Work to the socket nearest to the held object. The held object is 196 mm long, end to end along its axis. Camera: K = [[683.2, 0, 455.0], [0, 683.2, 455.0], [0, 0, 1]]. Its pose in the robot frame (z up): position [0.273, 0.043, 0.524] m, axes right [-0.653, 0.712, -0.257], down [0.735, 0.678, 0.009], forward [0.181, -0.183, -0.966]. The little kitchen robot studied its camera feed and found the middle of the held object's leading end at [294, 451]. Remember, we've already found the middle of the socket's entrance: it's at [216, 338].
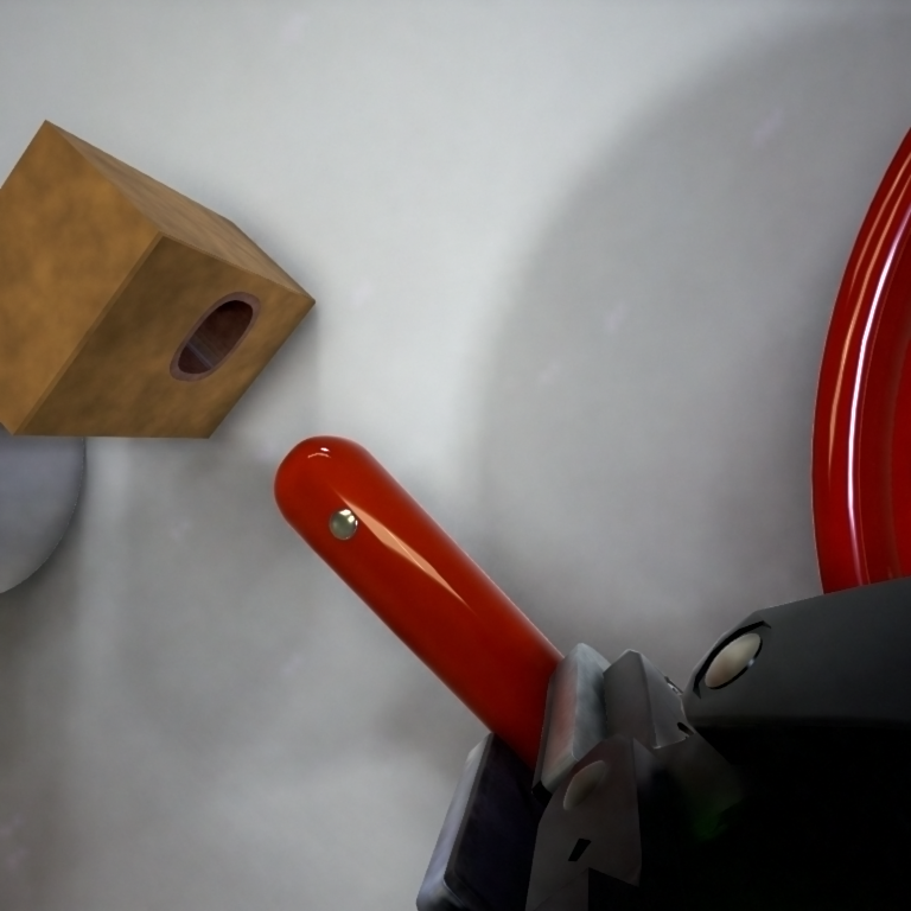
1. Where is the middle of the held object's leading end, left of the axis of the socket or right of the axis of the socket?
left
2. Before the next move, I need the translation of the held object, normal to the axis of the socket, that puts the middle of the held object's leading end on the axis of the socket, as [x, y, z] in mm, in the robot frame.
[0.5, 0.0, -15.7]
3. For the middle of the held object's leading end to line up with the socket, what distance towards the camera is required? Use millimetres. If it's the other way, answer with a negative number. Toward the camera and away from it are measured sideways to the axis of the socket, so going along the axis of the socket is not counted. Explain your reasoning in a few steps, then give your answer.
Leading end at [294, 451], socket at [216, 338]
Gap along the axis ≈ 34.5 mm
Pushed straight in, it lands at [166, 322]
Its miss has a component of 44.9 px closer to the camera
Scale that way ≈ 3.0 px/mm
Offset = 44.9 / 3.0 = 15.0 mm
So: -15.0
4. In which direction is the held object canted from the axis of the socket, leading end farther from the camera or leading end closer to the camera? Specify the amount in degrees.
farther, 1°
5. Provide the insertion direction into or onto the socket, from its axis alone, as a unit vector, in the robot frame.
[0.00, -1.00, 0.00]
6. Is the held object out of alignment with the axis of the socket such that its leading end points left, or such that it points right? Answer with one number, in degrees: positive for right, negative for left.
1
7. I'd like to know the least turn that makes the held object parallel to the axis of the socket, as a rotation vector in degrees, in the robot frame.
[-1, 0, 0]
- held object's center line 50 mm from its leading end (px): [504, 668]
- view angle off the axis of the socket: 59°
